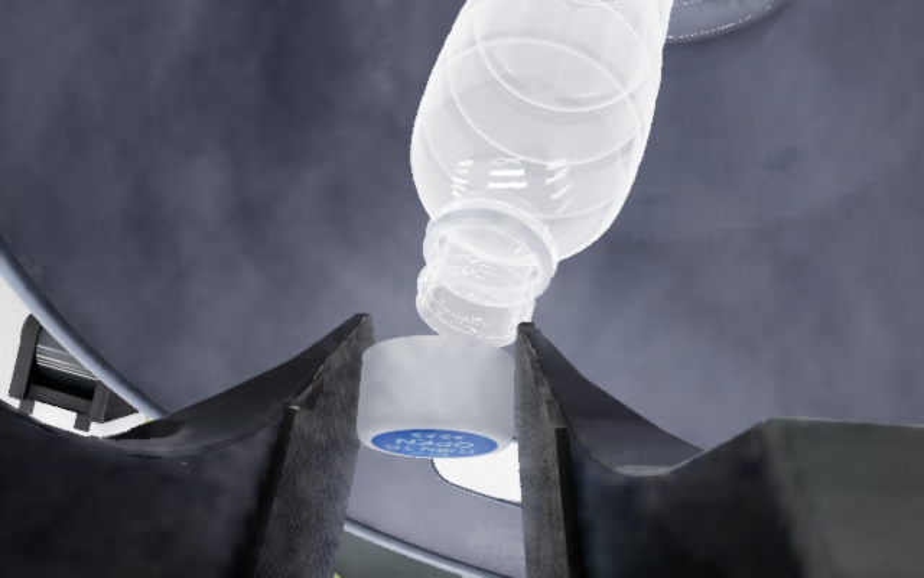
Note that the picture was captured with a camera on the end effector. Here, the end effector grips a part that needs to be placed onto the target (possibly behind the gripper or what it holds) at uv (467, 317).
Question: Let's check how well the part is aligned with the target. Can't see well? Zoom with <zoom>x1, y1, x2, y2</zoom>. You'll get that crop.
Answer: <zoom>300, 180, 640, 520</zoom>
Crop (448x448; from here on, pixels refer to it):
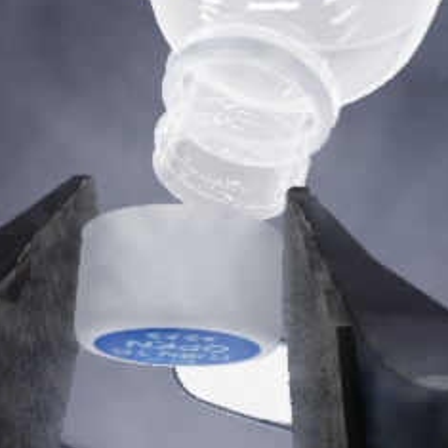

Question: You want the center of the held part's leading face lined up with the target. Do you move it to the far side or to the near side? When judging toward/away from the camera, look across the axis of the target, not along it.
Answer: far side

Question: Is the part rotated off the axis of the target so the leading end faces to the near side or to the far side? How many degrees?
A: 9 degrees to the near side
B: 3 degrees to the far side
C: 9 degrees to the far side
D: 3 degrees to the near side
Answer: A

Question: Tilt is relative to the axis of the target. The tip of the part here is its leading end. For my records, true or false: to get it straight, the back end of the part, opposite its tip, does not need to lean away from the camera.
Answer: True

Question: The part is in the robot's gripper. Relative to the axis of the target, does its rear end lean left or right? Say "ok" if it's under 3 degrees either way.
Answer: right

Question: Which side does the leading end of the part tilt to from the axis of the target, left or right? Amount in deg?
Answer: 16 degrees left
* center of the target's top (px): (221, 180)
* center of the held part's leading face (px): (182, 241)
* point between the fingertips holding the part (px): (185, 166)
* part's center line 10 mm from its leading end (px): (179, 304)
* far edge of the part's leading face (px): (169, 270)
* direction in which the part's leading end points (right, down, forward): [0.03, -0.90, 0.44]
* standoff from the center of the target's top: 16 mm
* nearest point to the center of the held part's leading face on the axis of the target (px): (194, 261)
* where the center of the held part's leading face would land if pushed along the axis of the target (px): (210, 159)
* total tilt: 18 degrees
